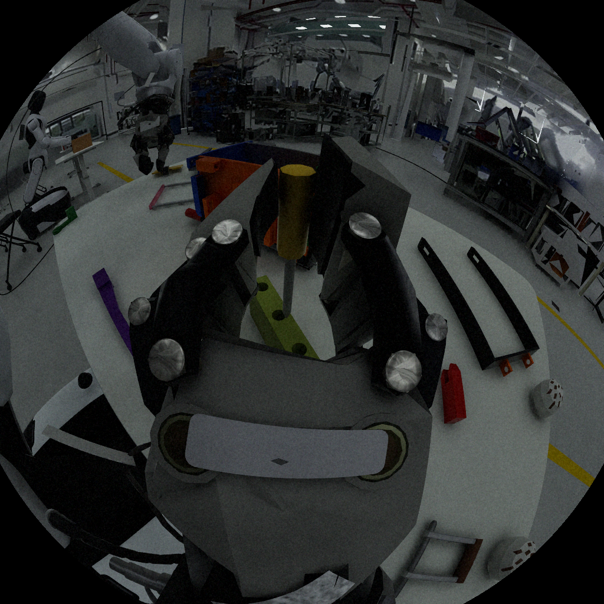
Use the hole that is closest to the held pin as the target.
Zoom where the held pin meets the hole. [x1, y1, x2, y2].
[240, 270, 340, 370]
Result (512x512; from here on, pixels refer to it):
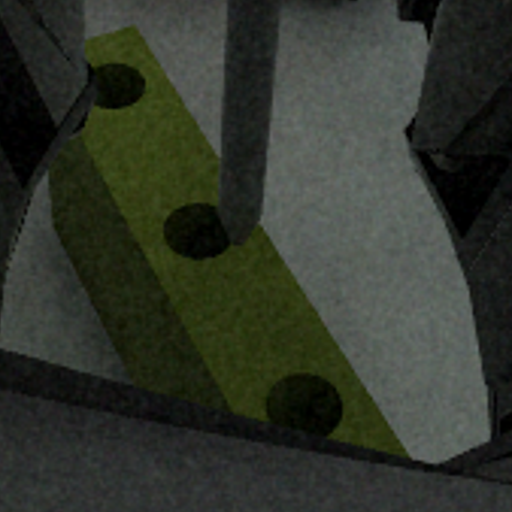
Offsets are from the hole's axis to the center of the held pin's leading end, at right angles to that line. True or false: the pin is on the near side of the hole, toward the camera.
True
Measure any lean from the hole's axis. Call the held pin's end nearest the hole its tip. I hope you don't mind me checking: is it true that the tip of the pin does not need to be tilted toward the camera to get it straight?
No
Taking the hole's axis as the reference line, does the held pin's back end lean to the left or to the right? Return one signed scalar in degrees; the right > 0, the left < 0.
-1
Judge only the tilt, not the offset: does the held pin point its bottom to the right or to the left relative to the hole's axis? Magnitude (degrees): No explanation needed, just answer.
1° right
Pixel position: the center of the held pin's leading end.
[237, 241]
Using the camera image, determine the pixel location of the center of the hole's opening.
[198, 231]
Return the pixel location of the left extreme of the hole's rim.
[163, 228]
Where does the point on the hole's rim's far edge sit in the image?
[200, 203]
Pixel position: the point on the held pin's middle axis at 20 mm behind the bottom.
[244, 150]
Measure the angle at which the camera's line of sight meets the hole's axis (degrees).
38
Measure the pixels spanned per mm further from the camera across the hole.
5.5
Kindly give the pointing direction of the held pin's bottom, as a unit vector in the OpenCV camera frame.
[-0.09, 0.62, 0.78]
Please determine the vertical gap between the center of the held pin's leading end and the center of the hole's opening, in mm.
5.7
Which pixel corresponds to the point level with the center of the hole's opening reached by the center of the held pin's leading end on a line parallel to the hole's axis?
[236, 265]
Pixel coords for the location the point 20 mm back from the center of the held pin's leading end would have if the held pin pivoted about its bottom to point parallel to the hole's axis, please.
[245, 144]
